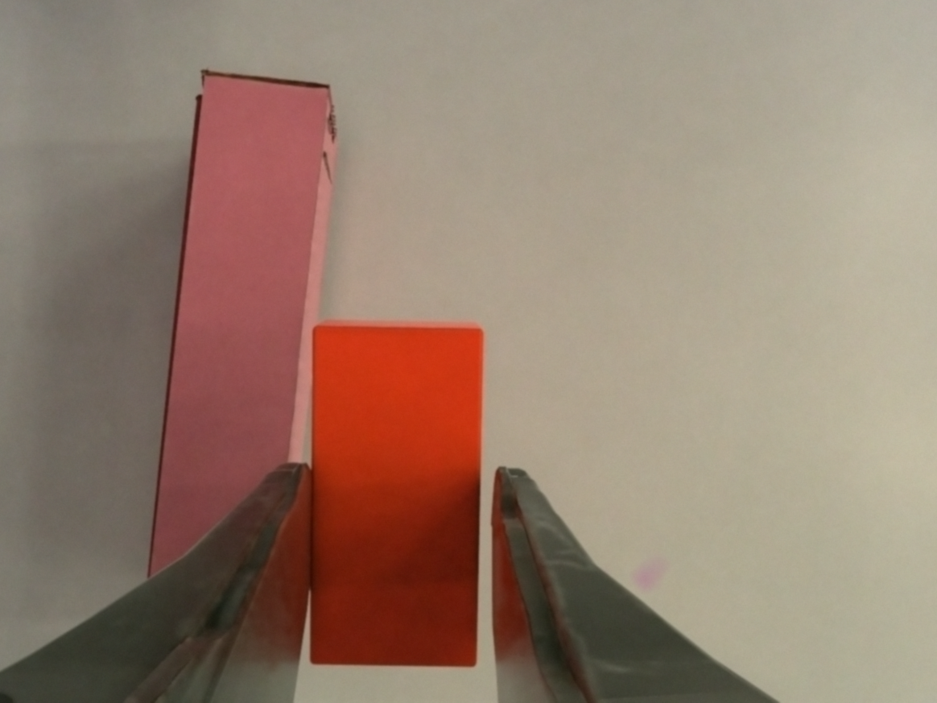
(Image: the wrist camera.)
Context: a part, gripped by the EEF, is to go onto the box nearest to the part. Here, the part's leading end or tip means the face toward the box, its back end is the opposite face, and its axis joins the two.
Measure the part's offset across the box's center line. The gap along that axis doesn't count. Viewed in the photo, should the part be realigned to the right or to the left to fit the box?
Left
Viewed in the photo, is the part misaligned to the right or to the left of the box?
Right
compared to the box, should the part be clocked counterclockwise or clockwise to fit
clockwise
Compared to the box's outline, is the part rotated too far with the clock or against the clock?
against
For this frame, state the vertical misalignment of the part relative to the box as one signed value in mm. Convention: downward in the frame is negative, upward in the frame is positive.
-9.7 mm
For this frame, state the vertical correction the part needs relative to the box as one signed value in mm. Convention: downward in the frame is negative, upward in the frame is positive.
+9.7 mm
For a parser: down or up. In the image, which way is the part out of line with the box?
down
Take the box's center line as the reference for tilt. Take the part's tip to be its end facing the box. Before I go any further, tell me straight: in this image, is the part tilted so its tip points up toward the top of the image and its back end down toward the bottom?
Yes
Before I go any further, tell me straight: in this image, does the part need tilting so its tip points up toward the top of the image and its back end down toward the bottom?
No
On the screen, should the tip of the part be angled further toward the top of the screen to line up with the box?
No
